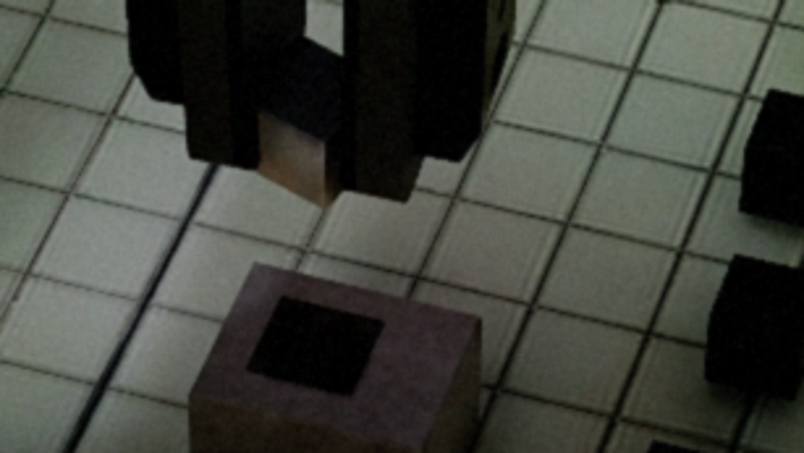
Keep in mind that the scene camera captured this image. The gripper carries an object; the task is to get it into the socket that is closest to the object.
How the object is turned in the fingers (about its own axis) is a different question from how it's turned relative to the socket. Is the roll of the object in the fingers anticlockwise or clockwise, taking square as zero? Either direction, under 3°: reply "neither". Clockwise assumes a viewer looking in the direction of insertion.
Clockwise
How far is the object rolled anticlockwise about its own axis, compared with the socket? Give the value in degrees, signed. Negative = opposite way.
-17
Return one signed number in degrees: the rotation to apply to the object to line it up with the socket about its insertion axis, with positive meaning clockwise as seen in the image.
-17
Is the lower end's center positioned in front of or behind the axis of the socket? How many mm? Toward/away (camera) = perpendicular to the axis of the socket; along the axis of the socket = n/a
0 mm
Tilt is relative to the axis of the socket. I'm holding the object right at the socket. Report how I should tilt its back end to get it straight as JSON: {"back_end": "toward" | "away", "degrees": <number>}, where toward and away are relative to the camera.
{"back_end": "away", "degrees": 5}
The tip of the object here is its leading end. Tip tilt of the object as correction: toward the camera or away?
As correction, the tip should be tilted 5° toward the camera.
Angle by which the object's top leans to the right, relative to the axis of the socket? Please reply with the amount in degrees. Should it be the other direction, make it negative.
0
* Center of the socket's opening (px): [315, 345]
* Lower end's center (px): [312, 155]
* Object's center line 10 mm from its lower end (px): [311, 91]
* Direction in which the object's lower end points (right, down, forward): [-0.01, 0.62, 0.79]
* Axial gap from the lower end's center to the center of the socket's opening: 29 mm
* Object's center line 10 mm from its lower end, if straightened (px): [312, 85]
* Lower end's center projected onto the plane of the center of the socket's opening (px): [313, 347]
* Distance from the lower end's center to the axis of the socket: 0 mm
